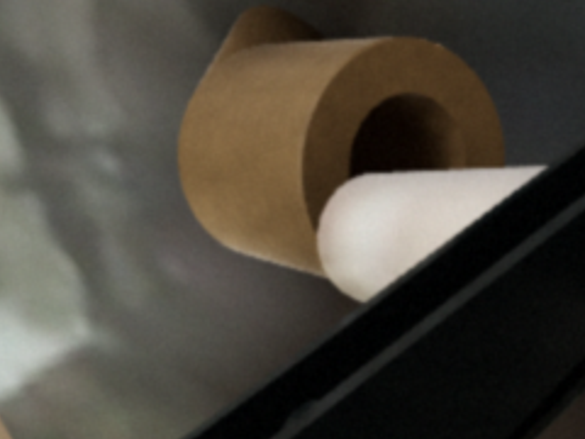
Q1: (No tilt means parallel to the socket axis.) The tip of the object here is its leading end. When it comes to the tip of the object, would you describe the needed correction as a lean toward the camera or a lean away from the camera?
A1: Toward
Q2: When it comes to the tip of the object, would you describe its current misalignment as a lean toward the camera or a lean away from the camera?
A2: Away
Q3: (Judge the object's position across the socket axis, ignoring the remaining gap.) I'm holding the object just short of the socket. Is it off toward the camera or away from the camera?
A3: It's off toward the camera.
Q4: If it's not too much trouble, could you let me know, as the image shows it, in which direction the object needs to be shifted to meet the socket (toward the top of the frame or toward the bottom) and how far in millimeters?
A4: Toward the top of the frame, 8.4 mm
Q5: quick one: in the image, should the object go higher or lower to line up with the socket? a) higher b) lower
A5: a
